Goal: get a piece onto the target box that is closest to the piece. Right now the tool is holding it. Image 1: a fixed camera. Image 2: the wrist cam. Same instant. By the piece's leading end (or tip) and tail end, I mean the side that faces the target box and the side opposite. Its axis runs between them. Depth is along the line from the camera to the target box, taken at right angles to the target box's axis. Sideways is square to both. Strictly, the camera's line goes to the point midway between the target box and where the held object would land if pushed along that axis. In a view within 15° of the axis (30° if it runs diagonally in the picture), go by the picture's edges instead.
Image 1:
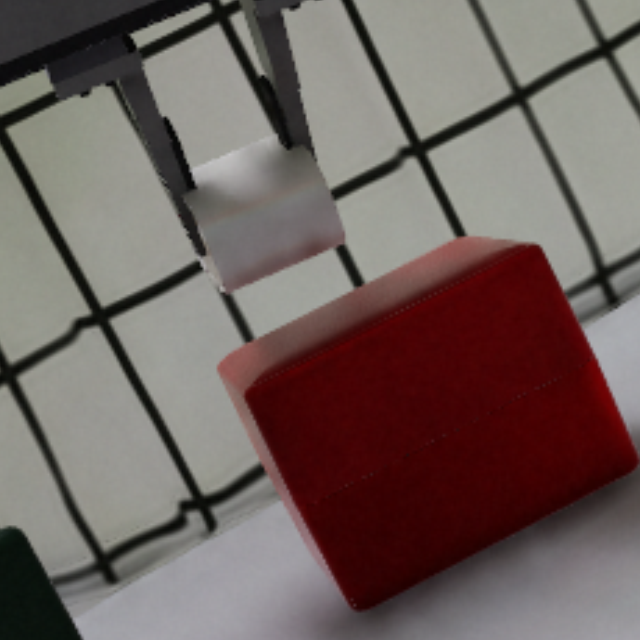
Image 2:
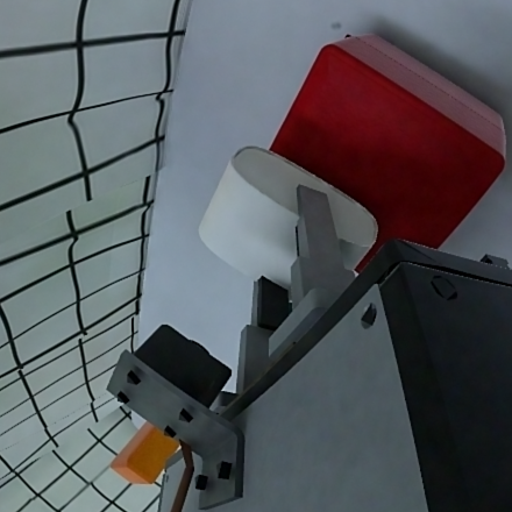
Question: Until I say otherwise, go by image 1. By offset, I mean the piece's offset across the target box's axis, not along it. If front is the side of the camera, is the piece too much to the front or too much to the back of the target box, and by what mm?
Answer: Too much to the back, 16 mm.
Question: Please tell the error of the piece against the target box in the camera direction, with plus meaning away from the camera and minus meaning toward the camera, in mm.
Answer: +16 mm
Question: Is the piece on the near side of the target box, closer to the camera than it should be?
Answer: No
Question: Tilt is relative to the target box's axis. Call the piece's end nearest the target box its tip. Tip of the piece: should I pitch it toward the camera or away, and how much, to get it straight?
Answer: Toward, 9°
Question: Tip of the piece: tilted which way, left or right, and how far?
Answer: 5° to the left
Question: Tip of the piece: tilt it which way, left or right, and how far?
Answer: 5° to the right
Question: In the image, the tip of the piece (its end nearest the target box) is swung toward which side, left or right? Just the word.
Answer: left
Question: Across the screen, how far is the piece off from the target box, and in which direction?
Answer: 21 mm to the left
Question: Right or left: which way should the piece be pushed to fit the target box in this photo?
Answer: It should be pushed to the right.
